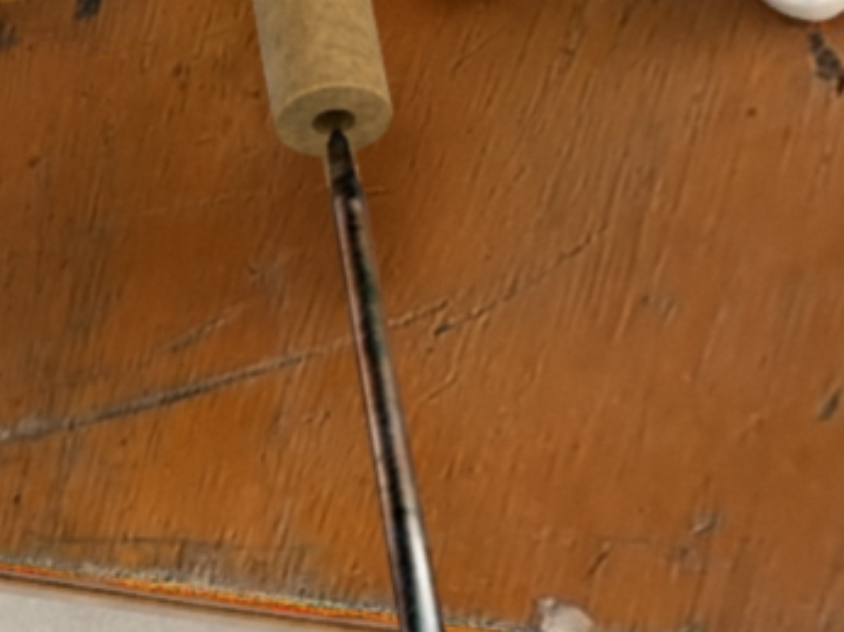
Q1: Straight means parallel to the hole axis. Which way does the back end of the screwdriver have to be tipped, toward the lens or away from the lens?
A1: Away from the lens
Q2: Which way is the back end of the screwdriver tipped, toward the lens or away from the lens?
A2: Toward the lens
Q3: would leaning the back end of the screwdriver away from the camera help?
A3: yes
